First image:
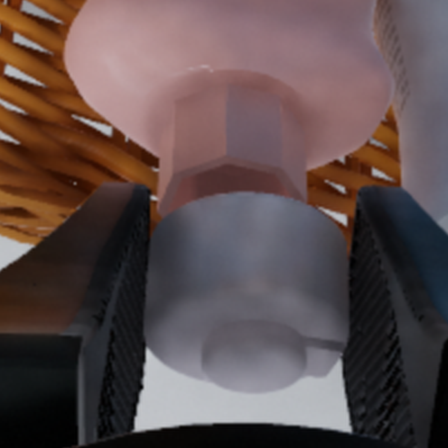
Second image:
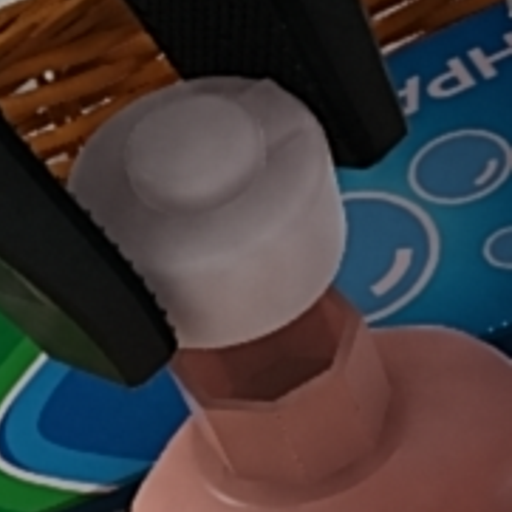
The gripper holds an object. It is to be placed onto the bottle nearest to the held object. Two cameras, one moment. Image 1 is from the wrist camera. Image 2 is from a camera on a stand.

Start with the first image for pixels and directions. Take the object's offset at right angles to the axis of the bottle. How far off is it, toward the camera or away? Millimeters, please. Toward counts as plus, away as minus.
+4.3 mm

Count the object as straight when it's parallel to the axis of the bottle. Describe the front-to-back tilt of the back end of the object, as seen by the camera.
Leaning away from the camera

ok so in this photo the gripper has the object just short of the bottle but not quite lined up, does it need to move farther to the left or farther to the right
farther to the left
